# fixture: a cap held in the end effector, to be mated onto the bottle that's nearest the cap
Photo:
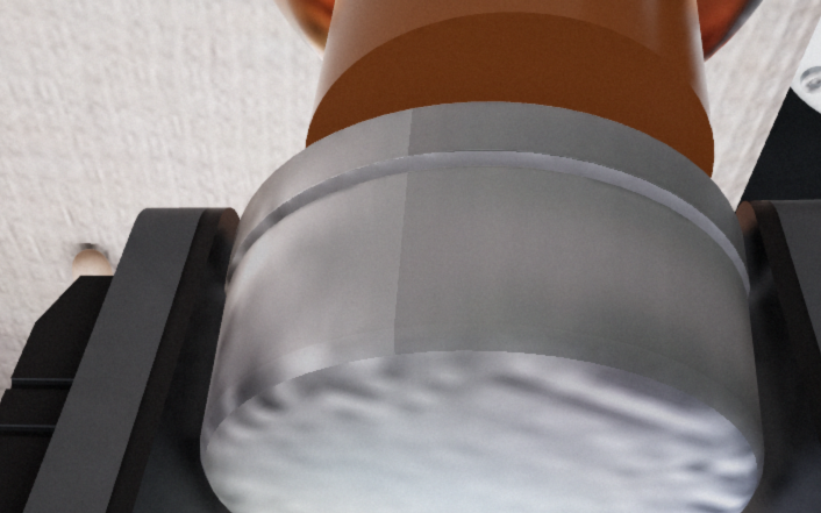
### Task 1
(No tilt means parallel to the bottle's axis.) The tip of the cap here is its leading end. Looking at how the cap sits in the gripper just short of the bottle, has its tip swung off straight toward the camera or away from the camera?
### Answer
Its tip has swung 2.1° toward the camera.
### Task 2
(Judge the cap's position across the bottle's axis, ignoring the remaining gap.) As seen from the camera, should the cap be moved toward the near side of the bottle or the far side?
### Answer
near
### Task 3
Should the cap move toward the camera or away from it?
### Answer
toward
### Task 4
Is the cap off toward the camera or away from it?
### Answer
away
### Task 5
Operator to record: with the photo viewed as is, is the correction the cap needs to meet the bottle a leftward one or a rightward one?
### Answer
Rightward
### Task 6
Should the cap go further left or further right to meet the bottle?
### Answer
right
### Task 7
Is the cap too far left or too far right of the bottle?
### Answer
left
